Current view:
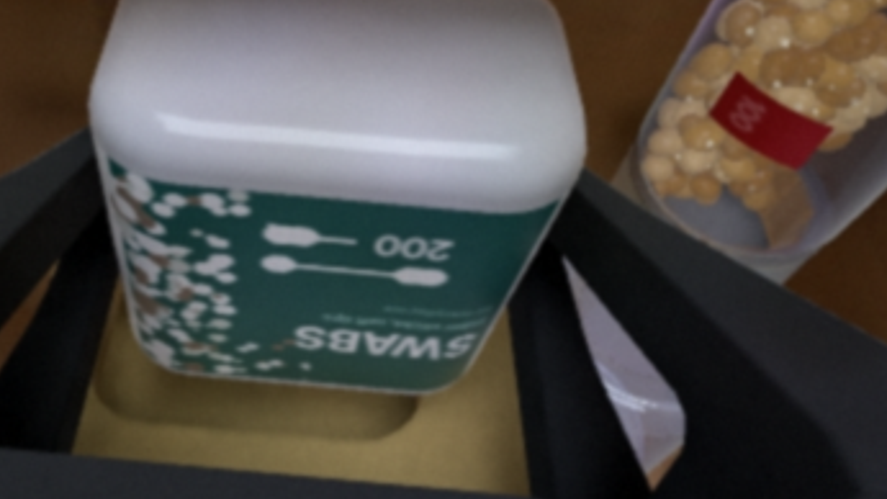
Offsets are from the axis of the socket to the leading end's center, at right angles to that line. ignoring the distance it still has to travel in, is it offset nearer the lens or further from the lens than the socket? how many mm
further from the lens, 3.5 mm
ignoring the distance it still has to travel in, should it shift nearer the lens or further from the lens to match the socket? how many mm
nearer the lens, 3.5 mm
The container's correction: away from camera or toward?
Toward the camera.
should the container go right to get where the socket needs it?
no
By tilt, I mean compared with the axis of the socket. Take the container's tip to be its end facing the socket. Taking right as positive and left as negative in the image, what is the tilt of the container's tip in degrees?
-3°
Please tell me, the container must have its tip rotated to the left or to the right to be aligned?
To the right.
